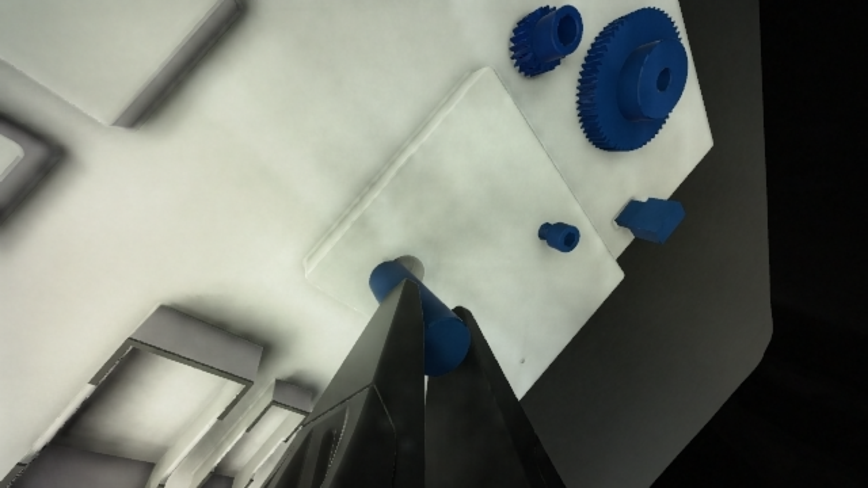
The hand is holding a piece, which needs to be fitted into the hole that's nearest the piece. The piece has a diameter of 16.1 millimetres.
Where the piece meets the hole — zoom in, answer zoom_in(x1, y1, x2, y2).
zoom_in(330, 210, 540, 420)
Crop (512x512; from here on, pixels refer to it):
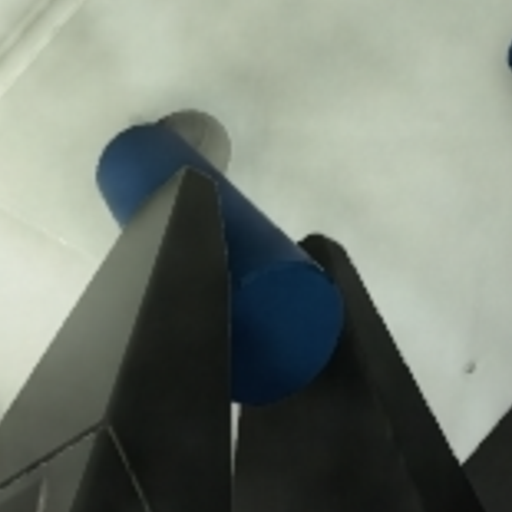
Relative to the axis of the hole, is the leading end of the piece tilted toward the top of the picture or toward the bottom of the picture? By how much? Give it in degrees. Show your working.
Leading end at (144, 169)
30 mm back along its center line: (209, 251)
If it were straight, that would be at (199, 268)
The difference has a component of 14.3 px toward the top of the picture
At about 6.88 px/mm, that's 14.3 / 6.88 = 2.1 mm
Its tail end leans asin(2.1 / 30) = 4° that way, so its leading end points toward the bottom of the picture
Final answer: down, 4 degrees
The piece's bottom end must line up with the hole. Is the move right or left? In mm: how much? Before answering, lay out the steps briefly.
Leading end at (144, 169), hole at (184, 157)
Gap along the axis ≈ 2.8 mm
Pushed straight in, it lands at (140, 162)
Its miss has a component of 44.4 px left
Scale that way ≈ 5.84 px/mm
Offset = 44.4 / 5.84 = 7.6 mm
Final answer: right, 7.6 mm
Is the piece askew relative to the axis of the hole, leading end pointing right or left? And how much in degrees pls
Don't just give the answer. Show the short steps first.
Leading end at (144, 169)
30 mm back along its center line: (209, 251)
If it were straight, that would be at (199, 268)
The difference has a component of 10.8 px right
At about 7.81 px/mm, that's 10.8 / 7.81 = 1.4 mm
Its tail end leans asin(1.4 / 30) = 3° that way, so its leading end points left
Final answer: left, 3 degrees
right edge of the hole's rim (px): (231, 149)
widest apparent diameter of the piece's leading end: 101 px
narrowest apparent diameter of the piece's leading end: 88 px
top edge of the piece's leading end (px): (141, 122)
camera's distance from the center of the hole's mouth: 11.8 cm
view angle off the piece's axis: 26 degrees
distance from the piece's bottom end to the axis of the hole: 7.6 mm
